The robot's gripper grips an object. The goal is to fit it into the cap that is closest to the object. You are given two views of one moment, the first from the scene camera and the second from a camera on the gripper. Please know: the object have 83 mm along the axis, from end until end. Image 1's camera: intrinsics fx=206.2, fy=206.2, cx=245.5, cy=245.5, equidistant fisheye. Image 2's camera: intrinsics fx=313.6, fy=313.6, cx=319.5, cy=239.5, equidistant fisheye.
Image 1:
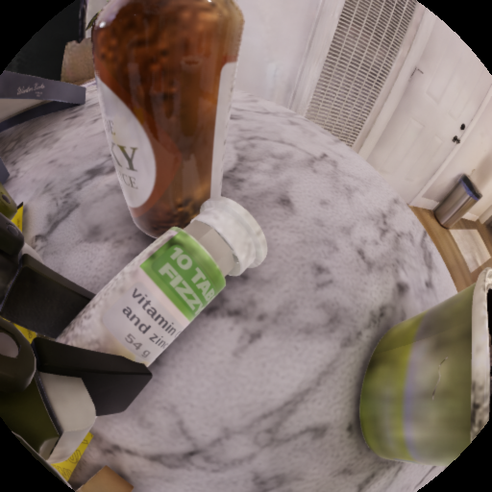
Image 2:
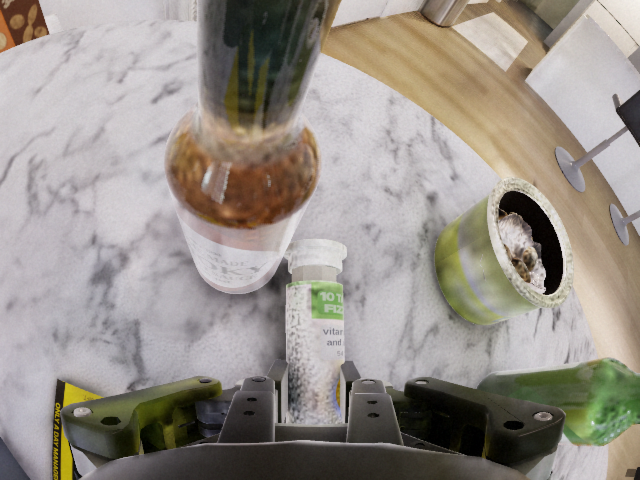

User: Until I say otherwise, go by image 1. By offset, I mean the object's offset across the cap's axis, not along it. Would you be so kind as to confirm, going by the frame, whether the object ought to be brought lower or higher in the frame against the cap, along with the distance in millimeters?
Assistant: Lower, 1.8 mm

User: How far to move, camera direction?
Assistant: 1.9 mm away from the camera.

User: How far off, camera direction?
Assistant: 1.9 mm too close to the camera.
